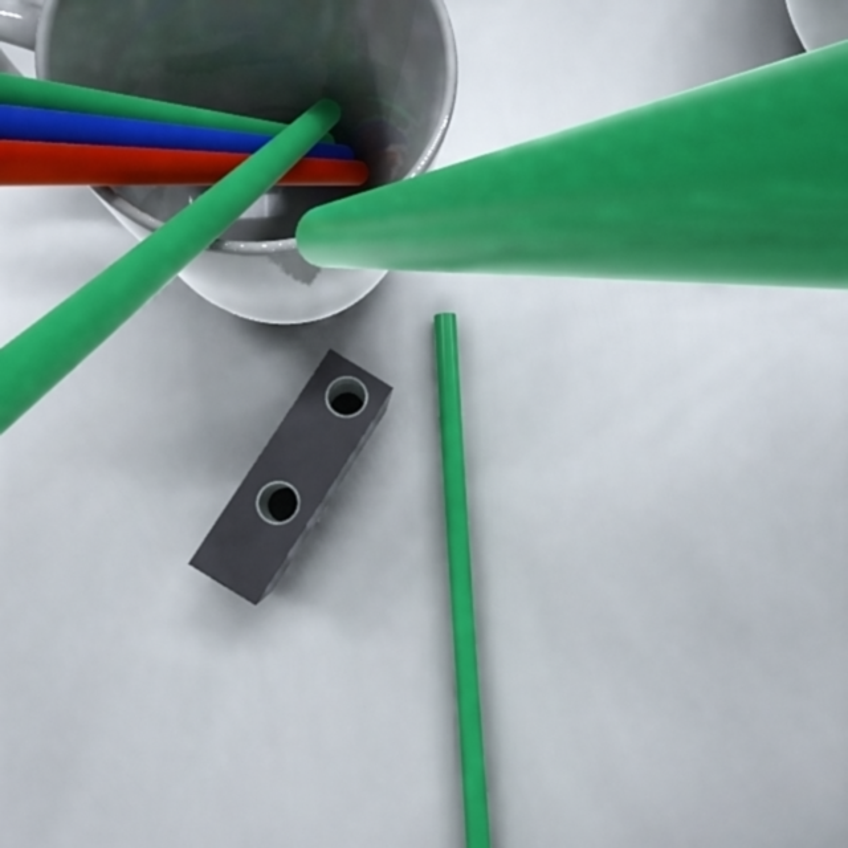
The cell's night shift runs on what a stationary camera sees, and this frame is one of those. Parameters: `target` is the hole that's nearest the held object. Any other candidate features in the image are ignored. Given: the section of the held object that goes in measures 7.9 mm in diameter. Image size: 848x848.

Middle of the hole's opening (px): (346, 396)
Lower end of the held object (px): (325, 236)
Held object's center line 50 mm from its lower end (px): (503, 211)
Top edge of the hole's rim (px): (346, 378)
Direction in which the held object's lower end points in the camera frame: [-0.36, -0.21, 0.91]
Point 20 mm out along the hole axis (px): (346, 383)
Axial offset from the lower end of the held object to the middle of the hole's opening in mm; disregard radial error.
Hard to tell when looking along the axis: about 109 to 131 mm. A look from the side would settle it.
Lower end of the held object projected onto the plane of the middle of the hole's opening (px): (339, 393)
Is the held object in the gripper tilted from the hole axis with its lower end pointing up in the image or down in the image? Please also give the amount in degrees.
Up, 19 degrees
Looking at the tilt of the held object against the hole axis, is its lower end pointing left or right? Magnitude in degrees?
Left, 16 degrees
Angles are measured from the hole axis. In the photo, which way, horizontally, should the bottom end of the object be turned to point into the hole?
Right
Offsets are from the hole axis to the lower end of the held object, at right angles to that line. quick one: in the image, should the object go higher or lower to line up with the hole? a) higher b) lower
b
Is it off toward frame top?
Yes
